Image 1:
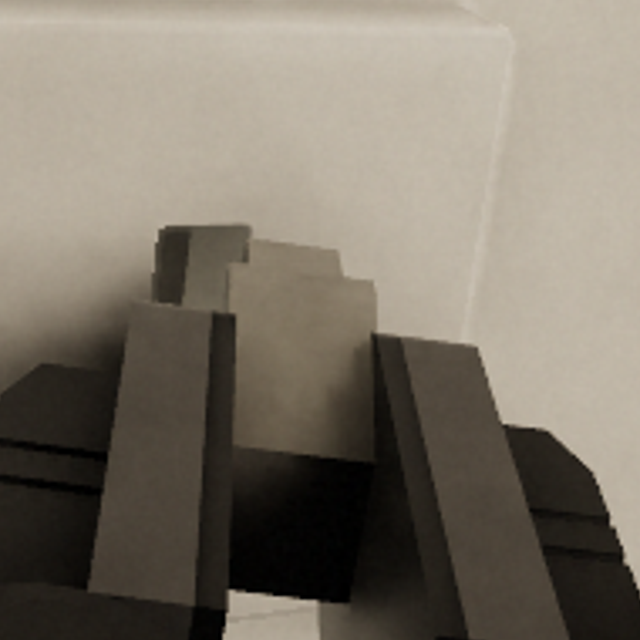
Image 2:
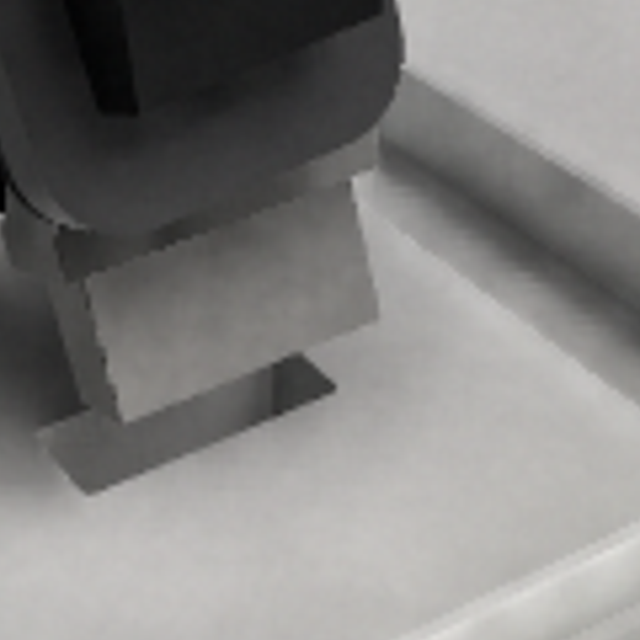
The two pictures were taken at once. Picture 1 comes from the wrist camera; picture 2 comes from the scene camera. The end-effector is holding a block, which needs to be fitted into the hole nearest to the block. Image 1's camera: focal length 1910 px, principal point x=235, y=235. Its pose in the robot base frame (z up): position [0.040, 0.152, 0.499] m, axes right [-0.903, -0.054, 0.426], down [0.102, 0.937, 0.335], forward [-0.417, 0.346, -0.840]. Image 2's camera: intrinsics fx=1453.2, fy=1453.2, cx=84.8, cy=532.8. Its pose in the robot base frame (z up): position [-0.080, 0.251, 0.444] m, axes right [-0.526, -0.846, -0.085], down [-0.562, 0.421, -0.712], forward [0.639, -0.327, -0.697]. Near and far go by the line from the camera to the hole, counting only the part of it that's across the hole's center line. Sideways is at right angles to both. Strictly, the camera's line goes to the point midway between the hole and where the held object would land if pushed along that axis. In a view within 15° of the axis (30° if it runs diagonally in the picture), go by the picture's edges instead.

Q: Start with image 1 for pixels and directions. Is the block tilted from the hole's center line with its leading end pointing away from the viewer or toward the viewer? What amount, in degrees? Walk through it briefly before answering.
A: Leading end at x=273, y=361
20 mm back along its center line: x=284, y=484
If it were straight, that would be at x=410, y=483
The difference has a component of 74.6 px toward the viewer
At about 12.09 px/mm, that's 74.6 / 12.09 = 6.2 mm
Its back end leans asin(6.2 / 20) = 18° that way, so its leading end points away from the viewer
So: 18 degrees away
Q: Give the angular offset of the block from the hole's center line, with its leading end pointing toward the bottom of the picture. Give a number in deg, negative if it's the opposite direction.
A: -16
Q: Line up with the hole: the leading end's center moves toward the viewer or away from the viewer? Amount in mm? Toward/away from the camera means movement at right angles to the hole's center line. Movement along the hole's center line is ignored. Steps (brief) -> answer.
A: Image 1: leading end at x=273, y=361, hole at x=191, y=348
Image 2: leading end at x=230, y=362, hole at x=187, y=409
Let g be the gap along the axis, d the offset away from image 1's camera, and s the offset downward in image 1
s ≈ -3.4 mm
In image 1 it looks 5.0 mm out along the axis: 0.56 g + 0.83 d + 0.02 s = 5.0
In image 2 it looks 2.9 mm out along the axis: 0.77 g - 0.62 d + 0.13 s = 2.9
Solving: g = 6.0 mm, d = 2.1 mm
So: 2.1 mm toward
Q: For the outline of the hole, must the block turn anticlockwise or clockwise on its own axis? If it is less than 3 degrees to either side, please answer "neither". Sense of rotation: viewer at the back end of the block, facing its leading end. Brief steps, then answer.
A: Across its leading end, its midline runs from x=227, y=355 to x=319, y=367
Matched to the hole, that would run from x=226, y=356 to x=319, y=366
So it's rolled about 1° clockwise
So: neither
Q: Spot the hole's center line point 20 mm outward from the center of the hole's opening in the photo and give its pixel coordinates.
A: x=314, y=465
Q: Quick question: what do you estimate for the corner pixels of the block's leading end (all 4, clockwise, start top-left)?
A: x=245, y=237, x=339, y=250, x=299, y=479, x=209, y=468
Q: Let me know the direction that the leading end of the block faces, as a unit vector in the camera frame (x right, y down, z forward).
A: [-0.02, -0.33, 0.94]
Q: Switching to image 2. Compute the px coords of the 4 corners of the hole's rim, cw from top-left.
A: x=34, y=431, x=278, y=332, x=339, y=388, x=86, y=495
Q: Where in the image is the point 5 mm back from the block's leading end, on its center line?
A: x=211, y=286
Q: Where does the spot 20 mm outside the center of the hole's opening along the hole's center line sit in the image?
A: x=174, y=144
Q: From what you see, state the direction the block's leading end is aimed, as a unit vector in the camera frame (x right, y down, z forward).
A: [0.28, 0.89, 0.36]
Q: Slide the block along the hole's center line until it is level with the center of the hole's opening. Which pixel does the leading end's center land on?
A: x=232, y=433
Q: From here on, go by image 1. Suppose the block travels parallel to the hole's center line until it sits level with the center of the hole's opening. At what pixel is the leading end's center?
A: x=238, y=330
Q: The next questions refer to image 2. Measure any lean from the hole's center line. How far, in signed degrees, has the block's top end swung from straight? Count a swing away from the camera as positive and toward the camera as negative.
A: +21°
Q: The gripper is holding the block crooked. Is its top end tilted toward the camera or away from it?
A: away
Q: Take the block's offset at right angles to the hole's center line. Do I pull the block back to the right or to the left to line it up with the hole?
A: left
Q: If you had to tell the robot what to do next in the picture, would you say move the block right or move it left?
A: I'd say move it left.
